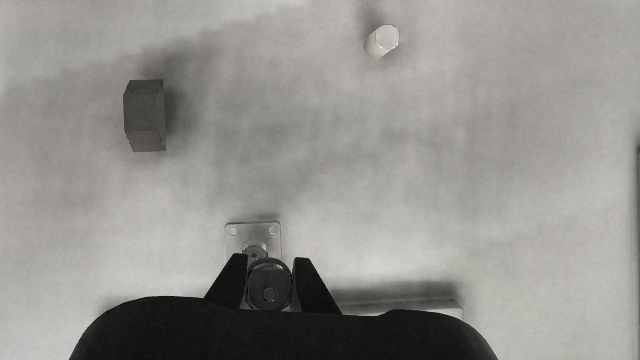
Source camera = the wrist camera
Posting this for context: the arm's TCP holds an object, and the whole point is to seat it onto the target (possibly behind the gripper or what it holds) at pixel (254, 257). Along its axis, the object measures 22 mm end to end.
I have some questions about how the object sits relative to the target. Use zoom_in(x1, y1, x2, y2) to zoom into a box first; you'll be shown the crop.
zoom_in(210, 220, 320, 330)
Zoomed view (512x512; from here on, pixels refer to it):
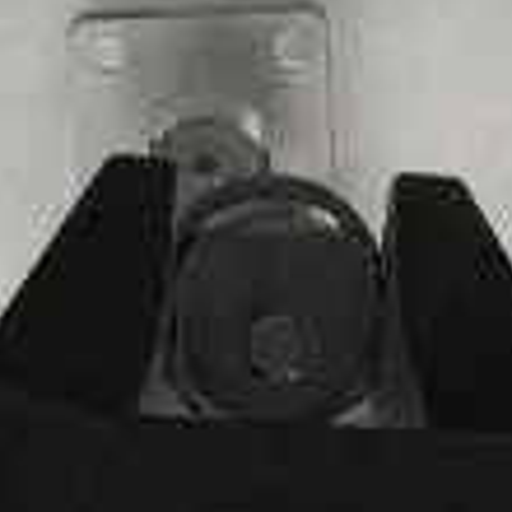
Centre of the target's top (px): (205, 176)
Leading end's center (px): (267, 289)
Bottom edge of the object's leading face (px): (268, 406)
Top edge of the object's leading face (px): (267, 171)
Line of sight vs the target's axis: 9°
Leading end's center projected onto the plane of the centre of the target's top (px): (264, 273)

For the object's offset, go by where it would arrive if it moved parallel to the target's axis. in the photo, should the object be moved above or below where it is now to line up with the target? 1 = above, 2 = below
1

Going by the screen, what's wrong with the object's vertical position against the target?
It's low

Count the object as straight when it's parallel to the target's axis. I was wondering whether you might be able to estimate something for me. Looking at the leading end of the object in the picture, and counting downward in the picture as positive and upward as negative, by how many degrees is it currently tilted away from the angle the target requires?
+2°

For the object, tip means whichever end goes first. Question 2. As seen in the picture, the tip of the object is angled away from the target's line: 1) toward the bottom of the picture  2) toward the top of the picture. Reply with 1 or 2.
1

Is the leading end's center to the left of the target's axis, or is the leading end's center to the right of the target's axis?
Right

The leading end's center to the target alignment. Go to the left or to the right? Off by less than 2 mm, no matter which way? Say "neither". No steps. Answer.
Left
